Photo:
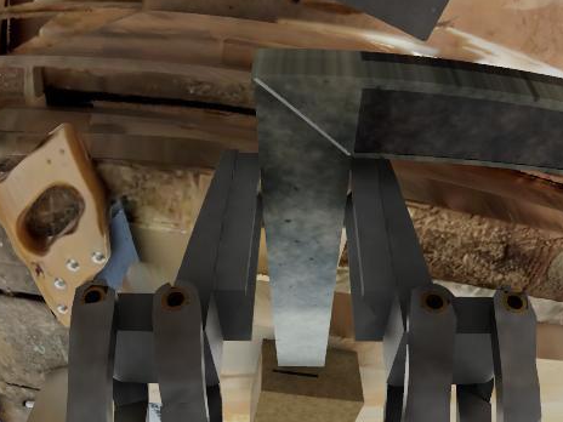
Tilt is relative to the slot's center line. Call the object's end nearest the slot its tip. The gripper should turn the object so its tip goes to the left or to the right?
So the tip goes to the left.
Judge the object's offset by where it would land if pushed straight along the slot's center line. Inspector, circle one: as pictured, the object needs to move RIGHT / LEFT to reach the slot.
Left
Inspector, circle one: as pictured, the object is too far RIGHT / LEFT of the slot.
Right
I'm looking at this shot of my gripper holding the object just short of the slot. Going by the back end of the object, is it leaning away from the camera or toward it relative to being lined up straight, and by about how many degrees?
Toward the camera, 23.2°
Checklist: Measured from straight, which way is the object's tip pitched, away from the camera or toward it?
The tip is pitched 23.2° away from the camera.
